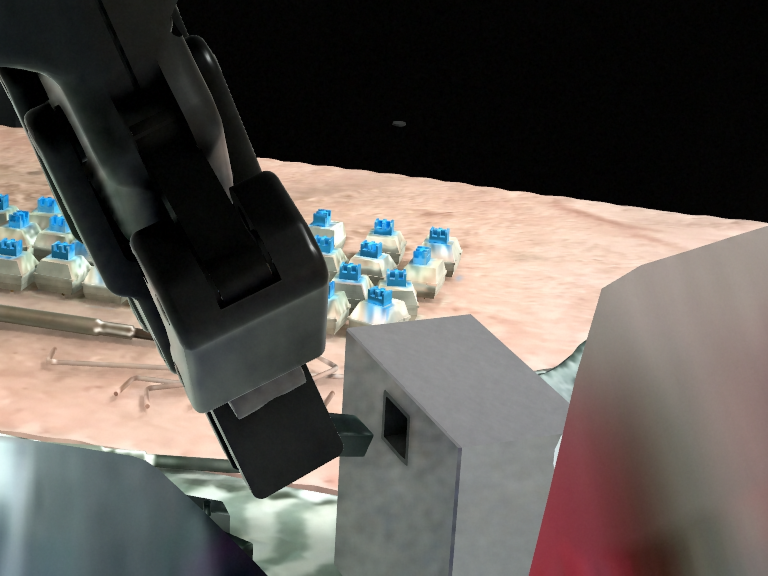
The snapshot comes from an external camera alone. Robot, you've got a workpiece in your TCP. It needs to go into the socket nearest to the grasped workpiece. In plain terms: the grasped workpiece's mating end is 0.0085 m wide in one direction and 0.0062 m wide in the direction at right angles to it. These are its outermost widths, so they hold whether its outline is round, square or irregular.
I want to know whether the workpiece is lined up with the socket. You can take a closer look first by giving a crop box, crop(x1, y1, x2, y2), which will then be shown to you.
crop(320, 360, 460, 500)
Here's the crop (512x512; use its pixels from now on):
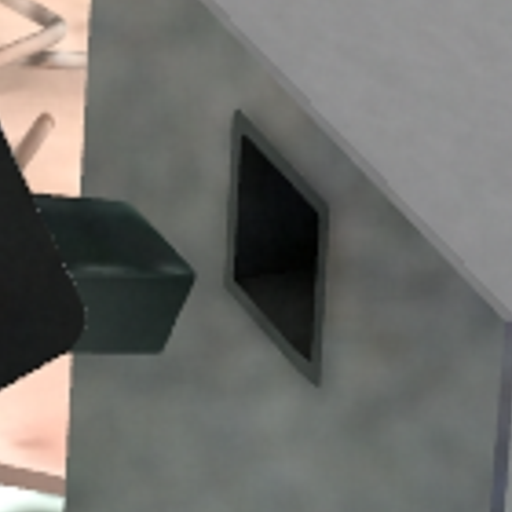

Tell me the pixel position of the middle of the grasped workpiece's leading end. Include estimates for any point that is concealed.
(170, 291)

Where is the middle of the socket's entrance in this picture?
(275, 247)

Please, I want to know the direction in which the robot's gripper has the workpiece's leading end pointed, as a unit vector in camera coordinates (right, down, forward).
[0.87, 0.12, 0.47]

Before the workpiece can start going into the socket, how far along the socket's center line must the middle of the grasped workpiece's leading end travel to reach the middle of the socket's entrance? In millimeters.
8 mm

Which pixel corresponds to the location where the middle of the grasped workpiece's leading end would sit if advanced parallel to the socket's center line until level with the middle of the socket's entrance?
(299, 273)

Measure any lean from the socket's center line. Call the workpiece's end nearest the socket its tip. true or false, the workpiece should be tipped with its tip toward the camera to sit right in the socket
true

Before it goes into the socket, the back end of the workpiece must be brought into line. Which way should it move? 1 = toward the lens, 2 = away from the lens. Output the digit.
2

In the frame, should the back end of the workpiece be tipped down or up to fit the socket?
down

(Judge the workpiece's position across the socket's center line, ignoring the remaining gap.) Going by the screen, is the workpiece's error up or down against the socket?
The error is down on the screen.

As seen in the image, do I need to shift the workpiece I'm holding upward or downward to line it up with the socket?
upward

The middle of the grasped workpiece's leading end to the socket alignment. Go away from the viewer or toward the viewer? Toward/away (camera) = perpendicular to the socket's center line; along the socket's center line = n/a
away

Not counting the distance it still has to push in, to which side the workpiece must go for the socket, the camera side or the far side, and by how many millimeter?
To the far side, 3 mm.

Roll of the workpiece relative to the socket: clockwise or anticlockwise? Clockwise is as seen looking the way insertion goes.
clockwise
